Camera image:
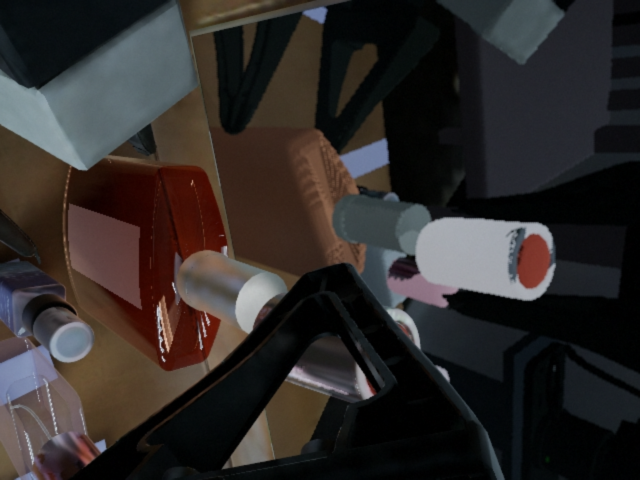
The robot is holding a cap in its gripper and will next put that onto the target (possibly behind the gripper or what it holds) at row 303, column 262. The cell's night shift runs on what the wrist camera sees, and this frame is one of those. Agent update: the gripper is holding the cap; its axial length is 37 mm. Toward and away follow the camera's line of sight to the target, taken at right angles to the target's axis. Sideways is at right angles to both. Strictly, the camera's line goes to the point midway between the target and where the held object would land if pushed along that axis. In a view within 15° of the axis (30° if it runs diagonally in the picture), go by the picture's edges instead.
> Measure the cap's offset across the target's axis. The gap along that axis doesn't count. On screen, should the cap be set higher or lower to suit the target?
higher
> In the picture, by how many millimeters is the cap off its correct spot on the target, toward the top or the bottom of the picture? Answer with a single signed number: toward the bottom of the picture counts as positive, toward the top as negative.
+4.9 mm
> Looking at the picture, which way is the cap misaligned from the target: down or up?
Down
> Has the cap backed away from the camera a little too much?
Yes
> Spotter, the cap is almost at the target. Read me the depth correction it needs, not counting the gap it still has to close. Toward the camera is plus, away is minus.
+3.9 mm
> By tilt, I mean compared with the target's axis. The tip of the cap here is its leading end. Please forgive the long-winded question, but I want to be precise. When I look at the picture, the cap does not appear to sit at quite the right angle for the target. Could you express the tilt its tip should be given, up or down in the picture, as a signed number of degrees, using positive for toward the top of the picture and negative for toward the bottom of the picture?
+8.1°
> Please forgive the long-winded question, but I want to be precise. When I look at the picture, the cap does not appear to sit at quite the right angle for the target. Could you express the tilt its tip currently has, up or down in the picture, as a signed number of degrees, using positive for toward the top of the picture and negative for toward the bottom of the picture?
-8.1°
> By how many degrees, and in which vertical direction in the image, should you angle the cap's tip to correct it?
8.1° up
